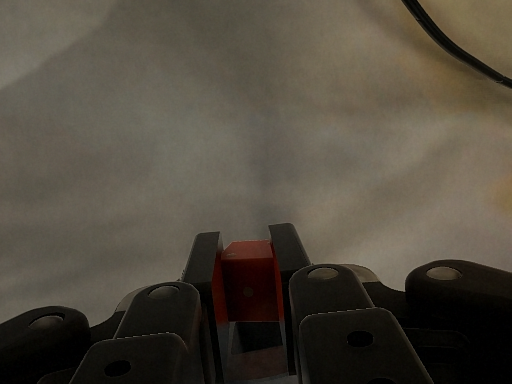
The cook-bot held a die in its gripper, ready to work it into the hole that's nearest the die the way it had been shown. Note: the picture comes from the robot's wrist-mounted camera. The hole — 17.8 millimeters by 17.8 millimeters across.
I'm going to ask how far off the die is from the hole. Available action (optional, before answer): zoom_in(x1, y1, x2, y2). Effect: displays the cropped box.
zoom_in(160, 184, 360, 384)
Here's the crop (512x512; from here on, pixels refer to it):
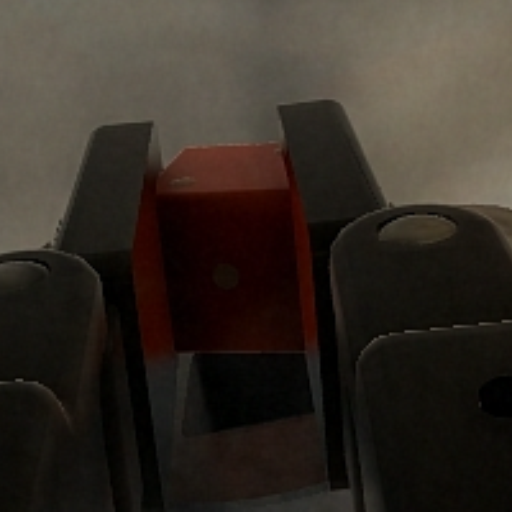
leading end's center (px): (255,319)
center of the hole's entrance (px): (271,376)
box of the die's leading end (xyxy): [156, 284, 346, 357]
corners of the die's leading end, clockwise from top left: (200,287), (346,284), (320,356), (156,357)
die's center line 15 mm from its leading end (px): (237,177)
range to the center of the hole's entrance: 13.2 cm
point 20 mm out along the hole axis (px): (227,193)
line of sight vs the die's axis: 66°
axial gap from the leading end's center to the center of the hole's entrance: 6.4 mm
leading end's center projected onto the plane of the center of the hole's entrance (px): (269,377)
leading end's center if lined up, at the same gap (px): (257,318)
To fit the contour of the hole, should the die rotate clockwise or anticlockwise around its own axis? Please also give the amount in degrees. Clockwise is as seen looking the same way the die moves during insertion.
anticlockwise, 12°
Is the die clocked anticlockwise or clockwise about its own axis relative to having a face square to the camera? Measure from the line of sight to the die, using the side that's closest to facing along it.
clockwise
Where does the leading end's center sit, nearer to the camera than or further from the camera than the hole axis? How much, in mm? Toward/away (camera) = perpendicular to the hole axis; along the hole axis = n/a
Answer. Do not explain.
nearer, 0.1 mm
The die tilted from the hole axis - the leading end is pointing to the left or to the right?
left
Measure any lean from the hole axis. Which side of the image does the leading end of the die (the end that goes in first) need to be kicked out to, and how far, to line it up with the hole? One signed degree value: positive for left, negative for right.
-6°
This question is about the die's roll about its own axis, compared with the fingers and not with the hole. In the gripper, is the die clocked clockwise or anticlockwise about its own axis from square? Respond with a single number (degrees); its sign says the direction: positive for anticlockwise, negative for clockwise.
-15
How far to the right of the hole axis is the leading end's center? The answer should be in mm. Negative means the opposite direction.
-0.2
